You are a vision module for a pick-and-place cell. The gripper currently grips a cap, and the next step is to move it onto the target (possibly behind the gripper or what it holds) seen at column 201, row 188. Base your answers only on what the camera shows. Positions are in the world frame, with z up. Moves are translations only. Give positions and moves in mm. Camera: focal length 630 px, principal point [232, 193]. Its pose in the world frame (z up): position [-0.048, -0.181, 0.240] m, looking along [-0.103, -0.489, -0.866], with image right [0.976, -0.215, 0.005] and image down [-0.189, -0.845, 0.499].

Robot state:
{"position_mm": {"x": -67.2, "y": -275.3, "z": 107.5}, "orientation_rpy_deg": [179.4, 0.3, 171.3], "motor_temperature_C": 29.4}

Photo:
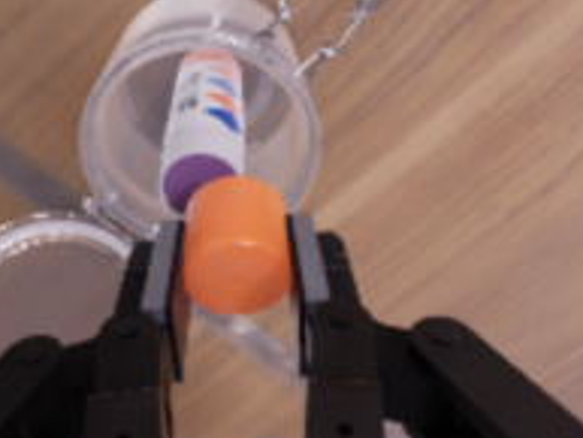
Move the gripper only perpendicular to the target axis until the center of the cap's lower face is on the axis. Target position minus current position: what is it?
{"x": -9.8, "y": 2.6, "z": 0.0}
